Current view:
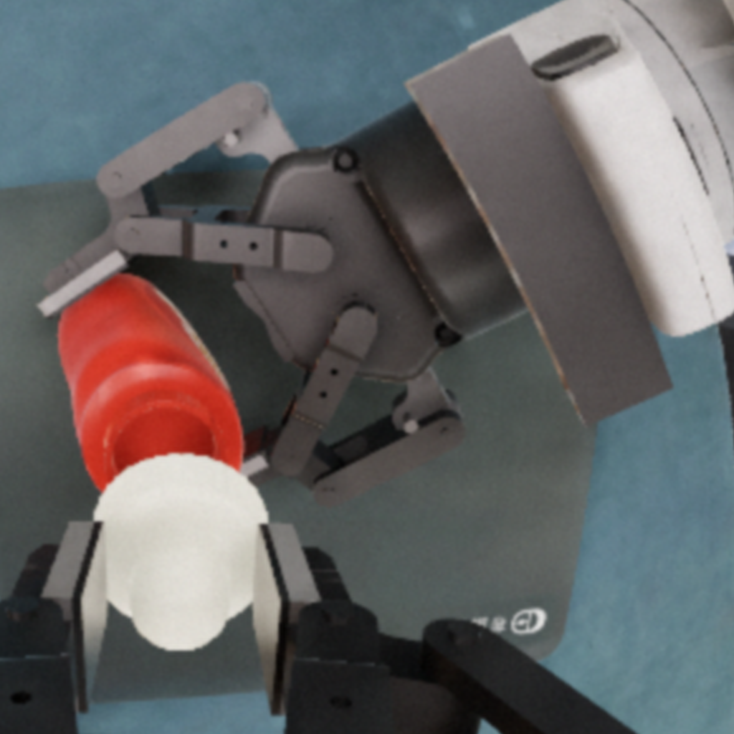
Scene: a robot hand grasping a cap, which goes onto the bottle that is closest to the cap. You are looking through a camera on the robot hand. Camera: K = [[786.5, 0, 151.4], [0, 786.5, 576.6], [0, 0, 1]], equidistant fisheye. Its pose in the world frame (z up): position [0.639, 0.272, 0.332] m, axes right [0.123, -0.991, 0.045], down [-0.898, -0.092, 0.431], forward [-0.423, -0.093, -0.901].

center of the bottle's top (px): (165, 460)
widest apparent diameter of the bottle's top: 125 px
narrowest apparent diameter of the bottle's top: 117 px
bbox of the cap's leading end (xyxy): [93, 452, 267, 595]
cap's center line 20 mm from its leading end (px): (179, 586)
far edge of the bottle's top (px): (177, 516)
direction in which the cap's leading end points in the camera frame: [0.04, -0.63, 0.78]
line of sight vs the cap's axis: 35°
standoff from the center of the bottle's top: 22 mm
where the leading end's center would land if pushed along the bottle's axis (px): (173, 495)
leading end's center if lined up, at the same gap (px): (172, 489)
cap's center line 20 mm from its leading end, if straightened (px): (188, 566)
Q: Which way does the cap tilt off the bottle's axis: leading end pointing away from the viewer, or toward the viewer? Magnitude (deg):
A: 12° toward
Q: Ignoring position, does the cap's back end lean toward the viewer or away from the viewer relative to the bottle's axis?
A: away
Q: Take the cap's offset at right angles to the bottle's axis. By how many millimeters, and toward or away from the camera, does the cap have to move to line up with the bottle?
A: 9 mm toward the camera.
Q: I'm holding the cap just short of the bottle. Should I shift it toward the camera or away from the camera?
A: I should shift it toward the camera.
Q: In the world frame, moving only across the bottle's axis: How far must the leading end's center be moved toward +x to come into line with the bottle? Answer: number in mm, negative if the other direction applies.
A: 9
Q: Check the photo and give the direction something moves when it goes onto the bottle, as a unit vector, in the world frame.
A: [0.00, 0.00, -1.00]
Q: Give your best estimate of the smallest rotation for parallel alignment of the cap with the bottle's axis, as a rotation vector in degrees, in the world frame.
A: [3, 14, 0]
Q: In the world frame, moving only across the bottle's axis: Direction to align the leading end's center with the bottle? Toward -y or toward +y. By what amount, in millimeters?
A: 3 mm +y
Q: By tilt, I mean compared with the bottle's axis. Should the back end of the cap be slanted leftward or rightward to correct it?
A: It should be slanted rightward.
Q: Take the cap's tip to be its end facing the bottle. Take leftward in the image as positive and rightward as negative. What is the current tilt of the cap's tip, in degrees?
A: -7°
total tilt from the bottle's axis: 14°
